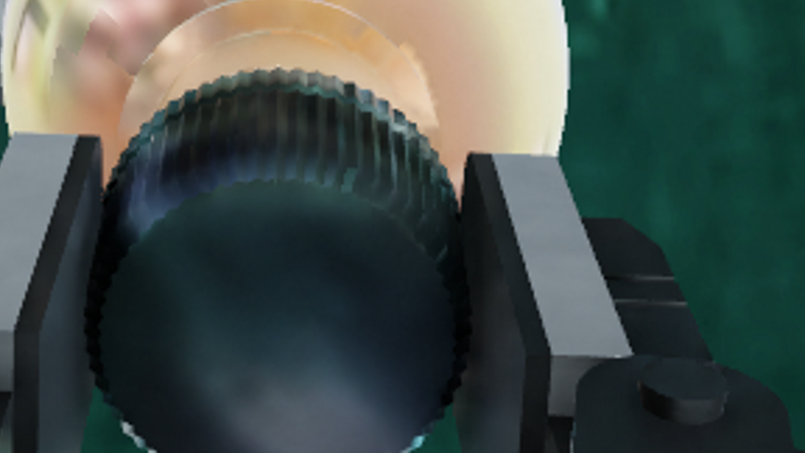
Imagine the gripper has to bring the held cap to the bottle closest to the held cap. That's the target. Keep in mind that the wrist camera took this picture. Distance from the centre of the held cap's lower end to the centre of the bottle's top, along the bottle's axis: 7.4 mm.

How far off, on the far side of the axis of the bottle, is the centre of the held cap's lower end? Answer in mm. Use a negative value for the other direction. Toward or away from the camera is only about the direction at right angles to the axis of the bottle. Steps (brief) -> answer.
Leading end at [279, 236], bottle at [277, 206]
Gap along the axis ≈ 7.4 mm
Pushed straight on, it lands at [280, 209]
Its miss has a component of 3.0 px away from the camera
Scale that way ≈ 11.29 px/mm
Offset = 3.0 / 11.29 = 0.3 mm
So: +0.3
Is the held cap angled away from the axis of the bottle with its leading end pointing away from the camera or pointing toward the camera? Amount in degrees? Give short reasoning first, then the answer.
Leading end at [279, 236]
10 mm back along its center line: [278, 295]
If it were straight, that would be at [278, 275]
The difference has a component of 20.7 px away from the camera
At about 12.5 px/mm, that's 20.7 / 12.5 = 1.7 mm
Its tail end leans asin(1.7 / 10) = 10° that way, so its leading end points toward the camera
So: toward, 10 deg
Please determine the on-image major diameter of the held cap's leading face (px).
363 px
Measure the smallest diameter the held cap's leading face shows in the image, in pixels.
327 px
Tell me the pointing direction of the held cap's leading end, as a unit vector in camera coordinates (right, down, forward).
[0.01, -0.28, 0.96]
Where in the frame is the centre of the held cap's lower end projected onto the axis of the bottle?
[276, 232]
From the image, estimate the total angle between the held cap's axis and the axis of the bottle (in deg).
10 deg
